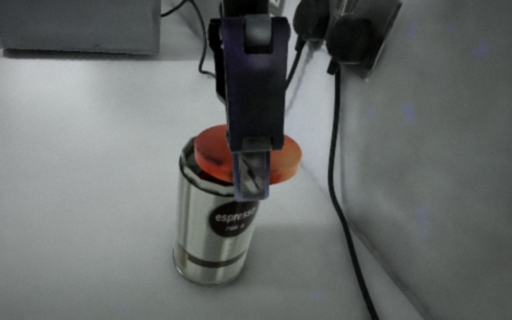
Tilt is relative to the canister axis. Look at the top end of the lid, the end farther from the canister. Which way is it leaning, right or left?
Left
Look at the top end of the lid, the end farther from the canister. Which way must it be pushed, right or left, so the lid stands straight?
Right
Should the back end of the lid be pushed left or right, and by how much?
Right, 5°
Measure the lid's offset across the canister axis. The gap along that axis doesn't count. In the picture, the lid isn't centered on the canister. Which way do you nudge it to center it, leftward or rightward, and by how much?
Leftward, 15.1 mm
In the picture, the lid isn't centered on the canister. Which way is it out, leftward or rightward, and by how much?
Rightward, 15.1 mm
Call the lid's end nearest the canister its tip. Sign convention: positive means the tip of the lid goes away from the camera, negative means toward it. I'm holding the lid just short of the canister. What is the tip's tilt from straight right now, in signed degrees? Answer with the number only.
-9
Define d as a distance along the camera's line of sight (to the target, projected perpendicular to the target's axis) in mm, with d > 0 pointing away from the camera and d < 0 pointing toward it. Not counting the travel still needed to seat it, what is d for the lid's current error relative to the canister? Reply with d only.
-12.1
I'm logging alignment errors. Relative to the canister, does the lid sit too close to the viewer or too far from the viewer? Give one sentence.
It sits too close to the viewer.
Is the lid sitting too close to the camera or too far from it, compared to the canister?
Too close
